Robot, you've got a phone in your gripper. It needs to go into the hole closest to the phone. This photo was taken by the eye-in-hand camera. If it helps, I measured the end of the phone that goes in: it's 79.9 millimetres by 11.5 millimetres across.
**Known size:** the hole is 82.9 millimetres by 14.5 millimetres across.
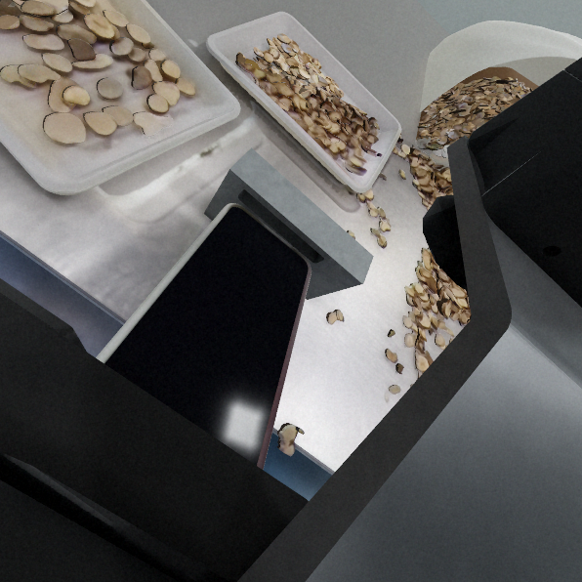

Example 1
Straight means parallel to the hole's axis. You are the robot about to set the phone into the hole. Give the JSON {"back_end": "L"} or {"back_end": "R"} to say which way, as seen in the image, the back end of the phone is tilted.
{"back_end": "R"}
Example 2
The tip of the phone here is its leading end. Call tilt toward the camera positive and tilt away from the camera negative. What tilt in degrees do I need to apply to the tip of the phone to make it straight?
+17.0°
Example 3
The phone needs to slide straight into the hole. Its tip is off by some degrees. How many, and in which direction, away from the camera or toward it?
17.0 degrees, away from the camera.
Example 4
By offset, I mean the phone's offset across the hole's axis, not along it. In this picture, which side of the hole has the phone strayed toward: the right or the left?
It has strayed toward the left.
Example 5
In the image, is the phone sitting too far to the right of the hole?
No
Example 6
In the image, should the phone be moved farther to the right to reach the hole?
Yes
